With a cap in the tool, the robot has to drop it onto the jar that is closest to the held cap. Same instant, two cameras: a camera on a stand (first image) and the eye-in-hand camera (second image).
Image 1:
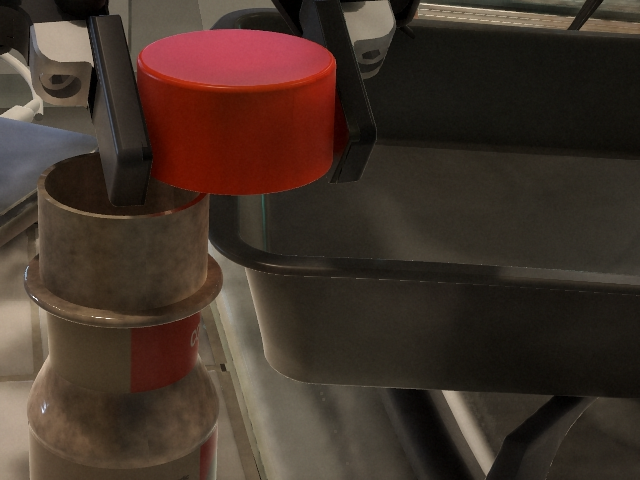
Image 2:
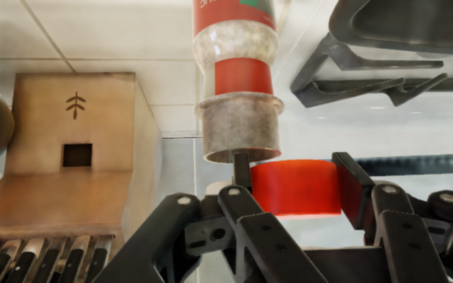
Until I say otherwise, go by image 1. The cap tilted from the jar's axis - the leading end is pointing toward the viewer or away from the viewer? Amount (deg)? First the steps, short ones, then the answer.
If it were straight, the cap would be seen about 68° from end-on
It's seen about 69° from end-on
Its rear end leans 69 - 68 = 1° away from the viewer, so its leading end points toward the viewer
So: 1° toward

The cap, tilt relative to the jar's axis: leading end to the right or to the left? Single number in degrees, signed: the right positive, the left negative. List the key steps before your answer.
Leading end at (236, 158)
20 mm back along its center line: (236, 71)
If it were straight, that would be at (239, 72)
The difference has a component of 2.4 px to the left
At about 4.67 px/mm, that's 2.4 / 4.67 = 0.5 mm
Its rear end leans asin(0.5 / 20) = 1° that way, so its leading end points to the right
So: +1

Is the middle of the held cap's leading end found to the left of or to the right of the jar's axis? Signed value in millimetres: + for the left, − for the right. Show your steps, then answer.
Leading end at (236, 158), jar at (124, 182)
Gap along the axis ≈ 6.1 mm
Pushed straight on, it lands at (235, 184)
Its miss has a component of 110.9 px to the right
Scale that way ≈ 4.55 px/mm
Offset = 110.9 / 4.55 = 24.4 mm
So: -24.4
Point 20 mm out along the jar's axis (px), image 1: (124, 97)
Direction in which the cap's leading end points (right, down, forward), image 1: [-0.03, 0.91, 0.41]
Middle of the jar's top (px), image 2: (242, 156)
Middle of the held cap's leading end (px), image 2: (290, 168)
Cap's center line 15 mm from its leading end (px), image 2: (293, 199)
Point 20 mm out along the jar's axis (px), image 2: (244, 198)
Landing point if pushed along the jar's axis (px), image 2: (289, 156)

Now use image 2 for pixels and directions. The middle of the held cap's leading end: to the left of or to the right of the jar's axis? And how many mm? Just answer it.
23.0 mm right

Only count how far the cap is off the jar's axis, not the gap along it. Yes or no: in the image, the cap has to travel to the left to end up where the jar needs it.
Yes

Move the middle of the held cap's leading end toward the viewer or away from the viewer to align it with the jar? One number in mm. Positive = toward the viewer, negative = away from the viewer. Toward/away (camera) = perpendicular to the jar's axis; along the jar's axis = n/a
+8.0

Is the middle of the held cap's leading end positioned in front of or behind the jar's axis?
Behind
